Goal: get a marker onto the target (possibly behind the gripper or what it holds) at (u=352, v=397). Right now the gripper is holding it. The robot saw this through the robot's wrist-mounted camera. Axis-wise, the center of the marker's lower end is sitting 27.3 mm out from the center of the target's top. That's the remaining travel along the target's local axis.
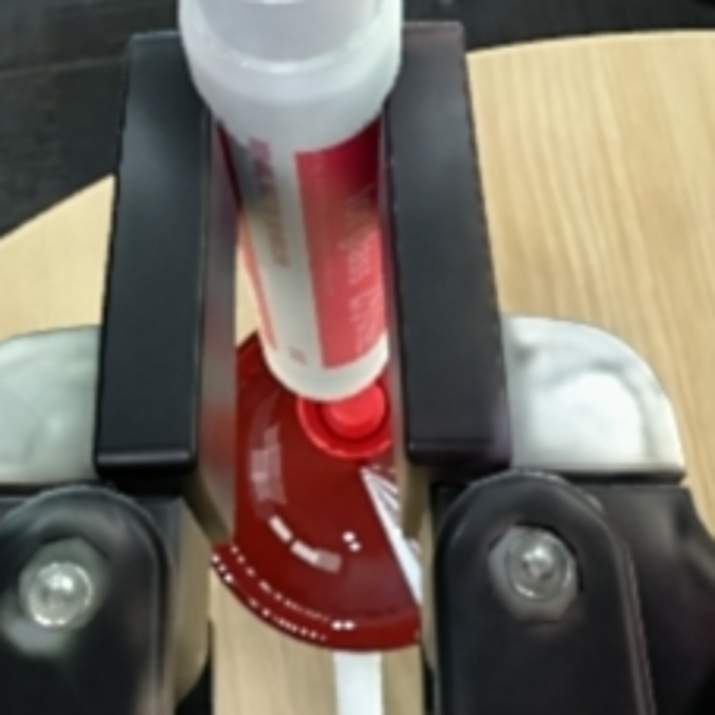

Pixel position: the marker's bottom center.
[327, 339]
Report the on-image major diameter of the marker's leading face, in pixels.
125 px
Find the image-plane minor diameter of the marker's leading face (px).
121 px
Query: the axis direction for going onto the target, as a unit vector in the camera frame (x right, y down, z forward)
[0.05, 0.31, 0.95]
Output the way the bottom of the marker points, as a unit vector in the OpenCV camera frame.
[0.05, 0.44, 0.90]
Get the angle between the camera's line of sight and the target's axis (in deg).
4.8°
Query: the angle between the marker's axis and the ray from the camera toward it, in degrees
16.1°
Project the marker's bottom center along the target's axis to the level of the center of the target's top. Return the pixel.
[331, 361]
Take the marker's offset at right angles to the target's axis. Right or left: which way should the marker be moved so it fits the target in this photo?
right
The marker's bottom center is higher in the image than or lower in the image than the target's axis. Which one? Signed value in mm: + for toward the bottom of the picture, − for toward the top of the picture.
-6.0
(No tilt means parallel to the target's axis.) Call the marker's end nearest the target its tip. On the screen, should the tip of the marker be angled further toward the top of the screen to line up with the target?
Yes
